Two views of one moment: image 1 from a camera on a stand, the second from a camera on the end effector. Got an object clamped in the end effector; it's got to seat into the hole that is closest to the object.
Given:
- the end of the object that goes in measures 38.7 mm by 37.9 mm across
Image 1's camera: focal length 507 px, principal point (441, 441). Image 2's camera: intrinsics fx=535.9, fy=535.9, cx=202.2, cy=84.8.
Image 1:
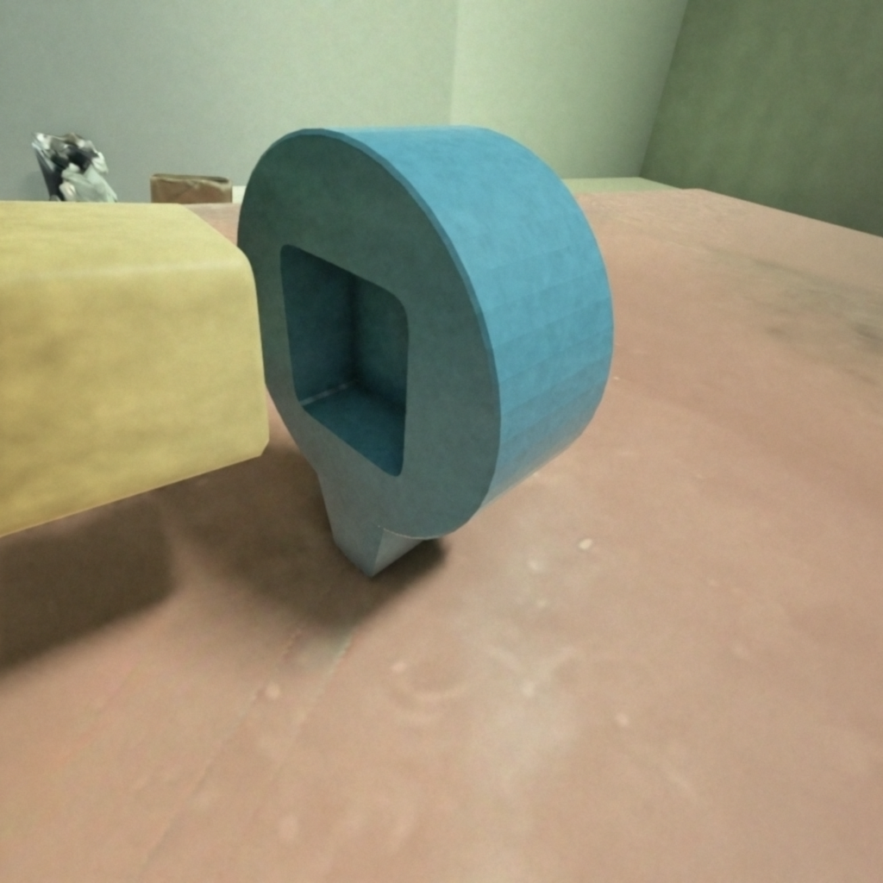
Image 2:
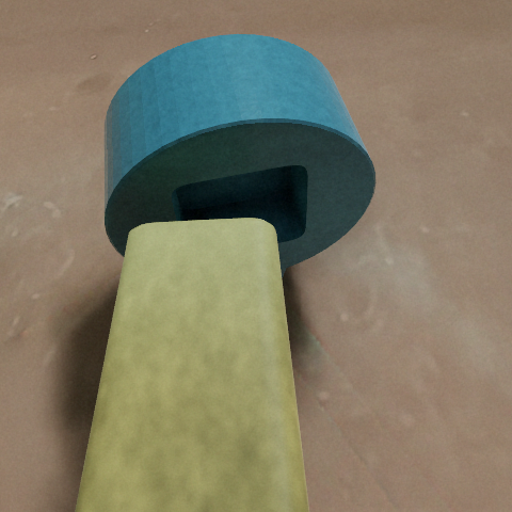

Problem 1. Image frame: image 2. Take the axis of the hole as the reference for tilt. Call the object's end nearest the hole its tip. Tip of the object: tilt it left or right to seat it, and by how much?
Left by 9°

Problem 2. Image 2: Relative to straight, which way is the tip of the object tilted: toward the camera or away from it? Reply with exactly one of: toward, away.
away

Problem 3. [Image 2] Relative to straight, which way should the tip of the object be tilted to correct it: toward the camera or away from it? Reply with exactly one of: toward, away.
toward

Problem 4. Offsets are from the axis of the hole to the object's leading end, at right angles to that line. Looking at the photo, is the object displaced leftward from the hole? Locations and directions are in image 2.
Yes

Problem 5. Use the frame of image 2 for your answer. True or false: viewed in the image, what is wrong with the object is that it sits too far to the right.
False

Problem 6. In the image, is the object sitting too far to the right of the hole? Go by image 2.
No

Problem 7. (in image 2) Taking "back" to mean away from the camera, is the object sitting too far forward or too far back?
too far forward

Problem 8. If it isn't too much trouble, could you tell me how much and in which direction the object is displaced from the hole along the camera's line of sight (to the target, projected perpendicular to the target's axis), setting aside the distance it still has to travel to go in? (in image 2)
7.7 mm toward the camera
